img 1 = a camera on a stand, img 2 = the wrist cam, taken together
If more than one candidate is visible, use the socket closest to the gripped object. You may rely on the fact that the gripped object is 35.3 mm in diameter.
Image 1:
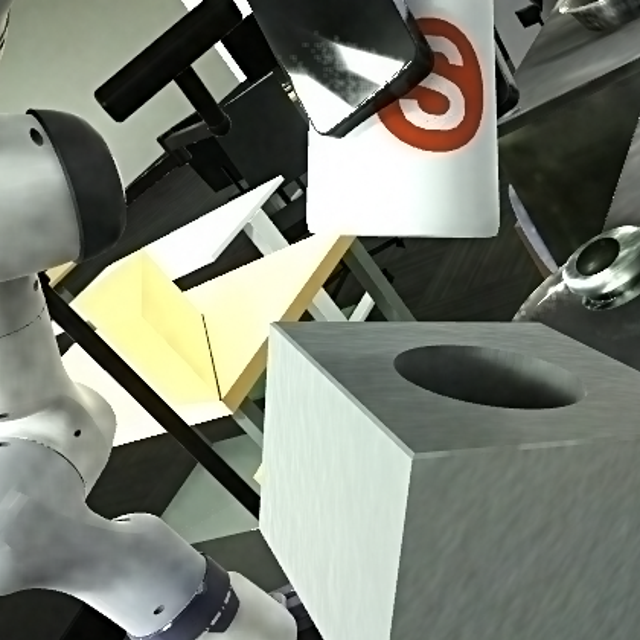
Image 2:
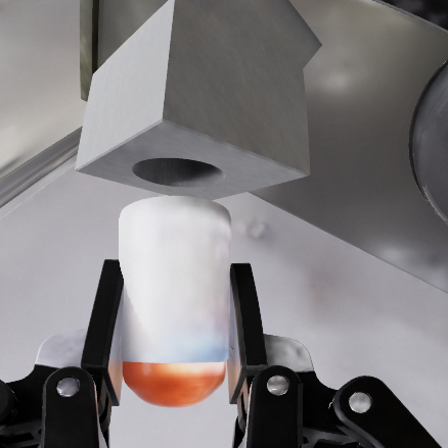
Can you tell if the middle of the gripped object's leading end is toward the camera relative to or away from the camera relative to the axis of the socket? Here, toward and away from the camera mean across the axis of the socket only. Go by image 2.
toward

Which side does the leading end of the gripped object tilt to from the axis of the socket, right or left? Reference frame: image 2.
left

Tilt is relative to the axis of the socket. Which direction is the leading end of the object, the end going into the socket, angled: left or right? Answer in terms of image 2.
left

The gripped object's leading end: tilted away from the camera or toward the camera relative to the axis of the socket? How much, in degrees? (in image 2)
10° away

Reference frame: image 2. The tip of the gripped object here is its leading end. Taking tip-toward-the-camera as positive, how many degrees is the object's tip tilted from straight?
-10 degrees

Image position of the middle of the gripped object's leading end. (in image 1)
(404, 235)

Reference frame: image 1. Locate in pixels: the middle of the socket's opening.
(490, 373)

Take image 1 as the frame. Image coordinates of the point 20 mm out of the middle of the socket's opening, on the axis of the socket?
(507, 266)

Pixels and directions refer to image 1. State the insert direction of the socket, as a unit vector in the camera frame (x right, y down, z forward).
[-0.14, 0.92, 0.37]

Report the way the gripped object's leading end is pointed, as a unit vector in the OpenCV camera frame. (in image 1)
[-0.02, 0.97, 0.23]

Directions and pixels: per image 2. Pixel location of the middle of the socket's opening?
(178, 174)

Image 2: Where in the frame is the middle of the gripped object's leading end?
(175, 217)

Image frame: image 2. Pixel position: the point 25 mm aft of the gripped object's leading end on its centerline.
(174, 294)

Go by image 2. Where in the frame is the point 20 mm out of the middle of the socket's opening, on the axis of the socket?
(173, 225)

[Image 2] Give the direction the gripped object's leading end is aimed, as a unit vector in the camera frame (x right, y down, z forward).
[0.01, -0.85, 0.53]

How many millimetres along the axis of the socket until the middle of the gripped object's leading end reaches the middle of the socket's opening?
21.2 mm

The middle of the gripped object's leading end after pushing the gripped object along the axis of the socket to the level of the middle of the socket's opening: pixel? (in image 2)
(180, 154)

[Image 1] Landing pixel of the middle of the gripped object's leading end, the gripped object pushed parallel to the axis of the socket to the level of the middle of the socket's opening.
(392, 345)

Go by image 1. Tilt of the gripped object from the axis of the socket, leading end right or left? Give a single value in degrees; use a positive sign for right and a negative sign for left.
7
